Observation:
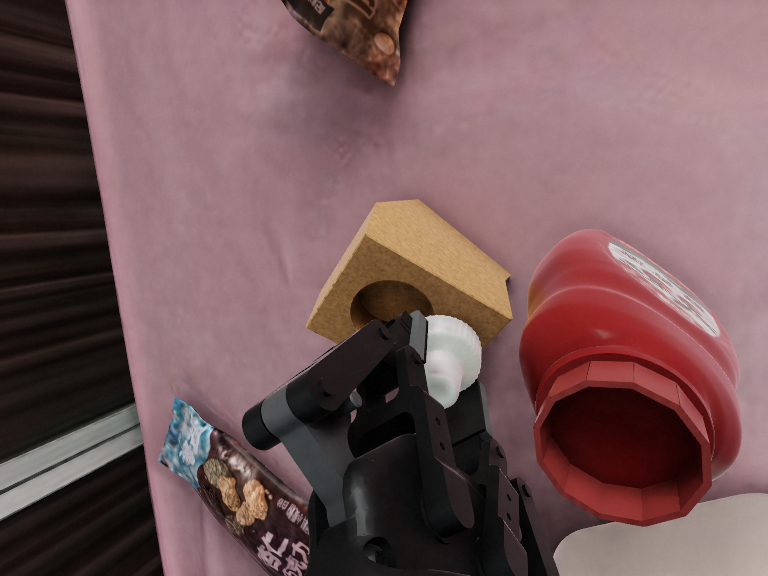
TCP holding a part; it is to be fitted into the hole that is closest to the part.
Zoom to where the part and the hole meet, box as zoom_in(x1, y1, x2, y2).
zoom_in(290, 240, 590, 540)
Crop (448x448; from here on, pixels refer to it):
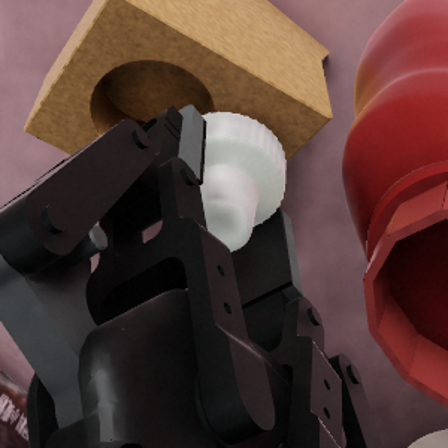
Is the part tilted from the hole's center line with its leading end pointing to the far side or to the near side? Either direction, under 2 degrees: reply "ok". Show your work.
If it were straight, the part would be seen about 41° from end-on
It's seen about 37° from end-on
Its back end leans 41 - 37 = 4° to the near side, so its leading end points to the far side
=> far side
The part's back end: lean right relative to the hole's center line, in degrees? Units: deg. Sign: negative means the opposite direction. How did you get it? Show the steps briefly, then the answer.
Leading end at (225, 160)
30 mm back along its center line: (218, 222)
If it were straight, that would be at (224, 226)
The difference has a component of 6.2 px left
At about 3.41 px/mm, that's 6.2 / 3.41 = 1.8 mm
Its back end leans asin(1.8 / 30) = 3° that way, so its leading end points right
=> -3
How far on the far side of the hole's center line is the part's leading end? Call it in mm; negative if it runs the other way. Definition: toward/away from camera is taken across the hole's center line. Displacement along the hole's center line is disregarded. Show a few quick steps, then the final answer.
Leading end at (225, 160), hole at (151, 113)
Gap along the axis ≈ 2.2 mm
Pushed straight in, it lands at (225, 155)
Its miss has a component of 35.1 px to the far side
Scale that way ≈ 2.36 px/mm
Offset = 35.1 / 2.36 = 14.9 mm
=> +14.9
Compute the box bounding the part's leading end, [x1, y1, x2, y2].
[167, 110, 286, 206]
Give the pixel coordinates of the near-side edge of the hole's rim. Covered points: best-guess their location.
(154, 60)
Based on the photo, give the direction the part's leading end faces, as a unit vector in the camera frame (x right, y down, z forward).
[0.18, -0.49, 0.85]
